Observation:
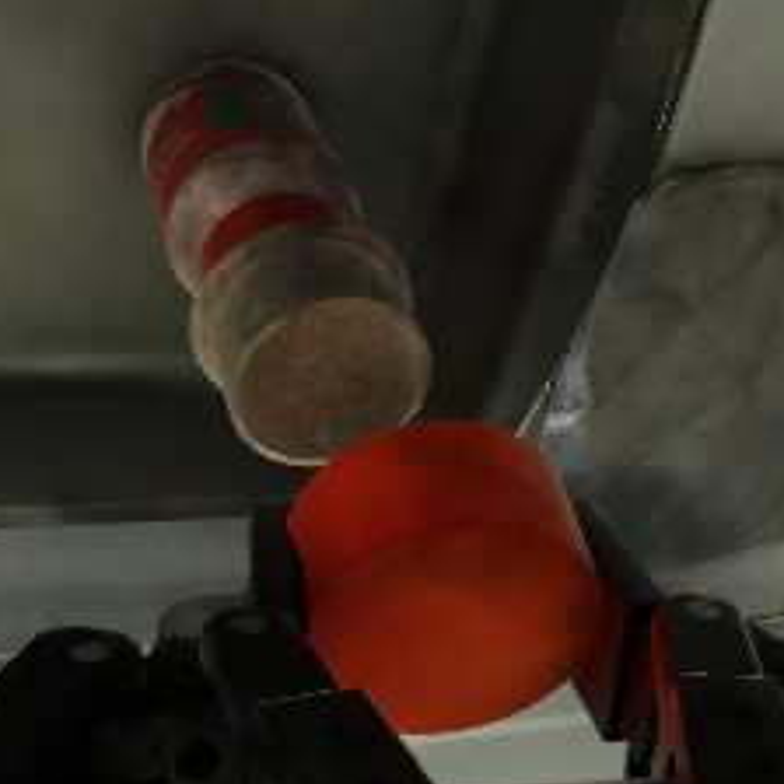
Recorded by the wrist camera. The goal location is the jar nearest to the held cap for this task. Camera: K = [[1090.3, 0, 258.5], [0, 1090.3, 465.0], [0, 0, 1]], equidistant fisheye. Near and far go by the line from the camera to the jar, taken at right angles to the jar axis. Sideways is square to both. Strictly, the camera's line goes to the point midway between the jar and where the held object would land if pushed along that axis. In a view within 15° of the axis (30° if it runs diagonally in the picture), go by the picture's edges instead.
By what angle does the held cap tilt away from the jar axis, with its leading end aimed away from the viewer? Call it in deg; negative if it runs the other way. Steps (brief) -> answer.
Leading end at (427, 532)
20 mm back along its center line: (450, 632)
If it were straight, that would be at (472, 631)
The difference has a component of 6.5 px toward the viewer
At about 4.1 px/mm, that's 6.5 / 4.1 = 1.6 mm
Its rear end leans asin(1.6 / 20) = 5° that way, so its leading end points away from the viewer
Answer: 5

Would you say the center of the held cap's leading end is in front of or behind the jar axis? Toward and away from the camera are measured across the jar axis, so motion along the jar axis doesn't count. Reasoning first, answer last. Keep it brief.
Leading end at (427, 532), jar at (332, 387)
Gap along the axis ≈ 43.9 mm
Pushed straight on, it lands at (347, 363)
Its miss has a component of 15.7 px toward the viewer
Scale that way ≈ 4.22 px/mm
Offset = 15.7 / 4.22 = 3.7 mm
Answer: in front

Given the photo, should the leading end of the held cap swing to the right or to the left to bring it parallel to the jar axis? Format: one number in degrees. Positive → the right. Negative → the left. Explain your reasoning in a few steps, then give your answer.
Leading end at (427, 532)
20 mm back along its center line: (450, 632)
If it were straight, that would be at (472, 631)
The difference has a component of 20.8 px to the left
At about 7.21 px/mm, that's 20.8 / 7.21 = 2.9 mm
Its rear end leans asin(2.9 / 20) = 8° that way, so its leading end points to the right
Answer: -8
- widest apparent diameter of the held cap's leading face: 286 px
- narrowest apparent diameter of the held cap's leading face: 202 px
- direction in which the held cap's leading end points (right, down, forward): [-0.05, -0.65, 0.76]
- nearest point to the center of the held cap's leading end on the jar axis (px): (407, 558)
